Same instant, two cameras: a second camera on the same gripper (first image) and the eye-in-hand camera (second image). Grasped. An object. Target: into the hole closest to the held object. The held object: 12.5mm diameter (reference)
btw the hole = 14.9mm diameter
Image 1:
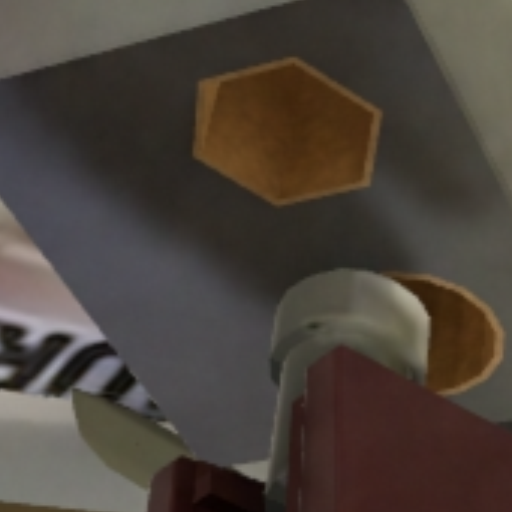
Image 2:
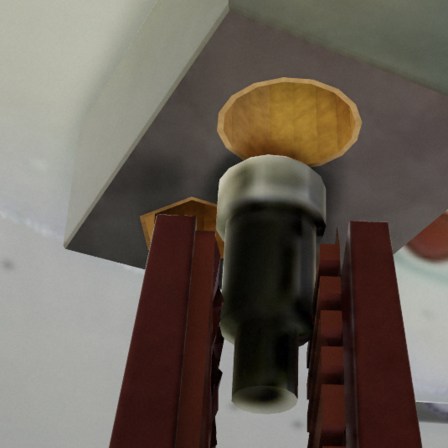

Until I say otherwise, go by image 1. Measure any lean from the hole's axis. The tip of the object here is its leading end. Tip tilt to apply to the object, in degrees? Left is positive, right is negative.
-2°
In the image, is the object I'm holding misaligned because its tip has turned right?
No
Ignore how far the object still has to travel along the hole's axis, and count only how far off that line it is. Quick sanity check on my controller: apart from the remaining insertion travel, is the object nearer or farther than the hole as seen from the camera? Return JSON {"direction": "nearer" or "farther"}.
{"direction": "nearer"}
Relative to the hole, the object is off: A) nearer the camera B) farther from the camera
A
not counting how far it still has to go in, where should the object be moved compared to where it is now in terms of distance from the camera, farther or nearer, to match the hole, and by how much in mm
farther, 5 mm
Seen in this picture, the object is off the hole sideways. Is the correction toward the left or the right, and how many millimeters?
Toward the right, 5 mm
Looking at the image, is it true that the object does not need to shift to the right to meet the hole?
No
